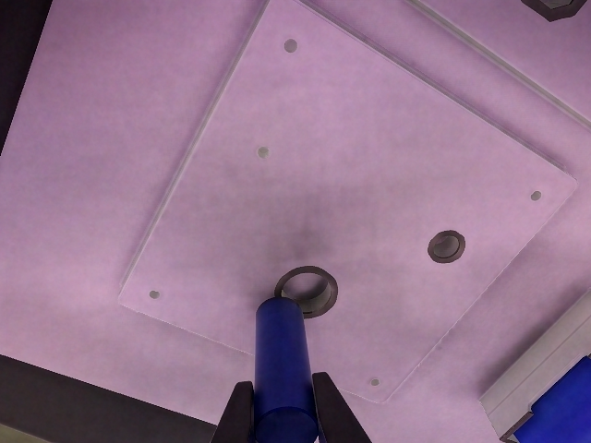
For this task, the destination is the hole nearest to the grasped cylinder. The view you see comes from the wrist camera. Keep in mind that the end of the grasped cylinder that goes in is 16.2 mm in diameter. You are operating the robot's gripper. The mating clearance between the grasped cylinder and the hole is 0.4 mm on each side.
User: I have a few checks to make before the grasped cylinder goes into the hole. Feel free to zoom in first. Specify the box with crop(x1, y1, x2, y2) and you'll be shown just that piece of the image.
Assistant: crop(180, 213, 410, 443)
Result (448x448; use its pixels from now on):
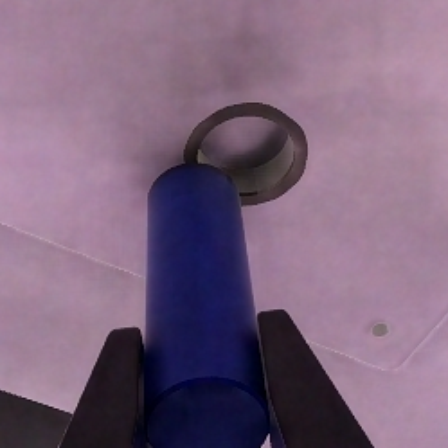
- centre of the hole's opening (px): x=246, y=157
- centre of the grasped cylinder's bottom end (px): x=193, y=200
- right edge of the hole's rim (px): x=295, y=151
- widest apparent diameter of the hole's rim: 98 px
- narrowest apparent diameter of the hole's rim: 79 px
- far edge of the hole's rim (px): x=249, y=196
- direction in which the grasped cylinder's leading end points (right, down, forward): [-0.06, -0.39, 0.92]
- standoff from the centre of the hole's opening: 2.8 mm
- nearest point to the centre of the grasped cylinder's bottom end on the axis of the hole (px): x=247, y=166
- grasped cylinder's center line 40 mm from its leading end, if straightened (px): x=205, y=386
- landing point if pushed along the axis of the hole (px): x=192, y=190

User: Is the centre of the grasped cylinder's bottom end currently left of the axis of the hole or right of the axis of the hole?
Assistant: left

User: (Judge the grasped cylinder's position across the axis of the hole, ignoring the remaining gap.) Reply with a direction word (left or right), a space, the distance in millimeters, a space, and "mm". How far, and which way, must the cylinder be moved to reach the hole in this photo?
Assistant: right 10.0 mm

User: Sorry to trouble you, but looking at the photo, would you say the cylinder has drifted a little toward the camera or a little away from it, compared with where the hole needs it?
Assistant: away

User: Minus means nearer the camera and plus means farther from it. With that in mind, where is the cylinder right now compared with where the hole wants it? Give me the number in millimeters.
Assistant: +5.9 mm

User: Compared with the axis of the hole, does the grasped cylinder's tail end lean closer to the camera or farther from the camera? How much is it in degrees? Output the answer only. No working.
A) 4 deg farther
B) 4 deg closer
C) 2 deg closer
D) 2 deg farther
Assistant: B

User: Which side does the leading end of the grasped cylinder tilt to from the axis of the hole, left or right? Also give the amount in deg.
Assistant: 0 deg
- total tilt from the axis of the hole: 4 deg
